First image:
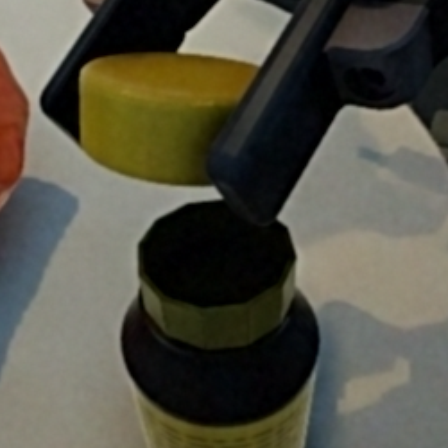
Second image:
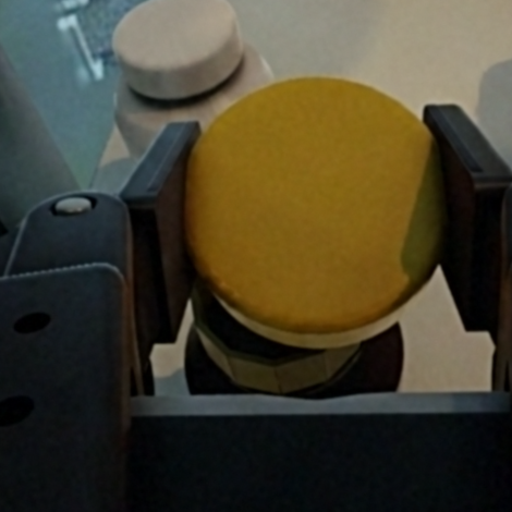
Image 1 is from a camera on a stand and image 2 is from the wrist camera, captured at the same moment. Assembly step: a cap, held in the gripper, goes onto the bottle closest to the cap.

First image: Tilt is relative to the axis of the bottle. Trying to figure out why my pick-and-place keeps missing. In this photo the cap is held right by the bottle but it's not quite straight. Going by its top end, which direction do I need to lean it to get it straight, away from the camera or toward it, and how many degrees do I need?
Toward the camera, 15°
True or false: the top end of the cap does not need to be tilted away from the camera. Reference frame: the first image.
True
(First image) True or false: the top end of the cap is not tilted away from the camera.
False
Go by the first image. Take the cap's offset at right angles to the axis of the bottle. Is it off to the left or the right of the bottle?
left
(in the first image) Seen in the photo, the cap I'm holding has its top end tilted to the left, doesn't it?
No
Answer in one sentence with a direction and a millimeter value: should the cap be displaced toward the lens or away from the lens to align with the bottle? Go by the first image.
It should be displaced 8.8 mm toward the lens.
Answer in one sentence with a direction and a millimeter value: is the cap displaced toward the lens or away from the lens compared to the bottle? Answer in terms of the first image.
It is displaced 8.8 mm away from the lens.
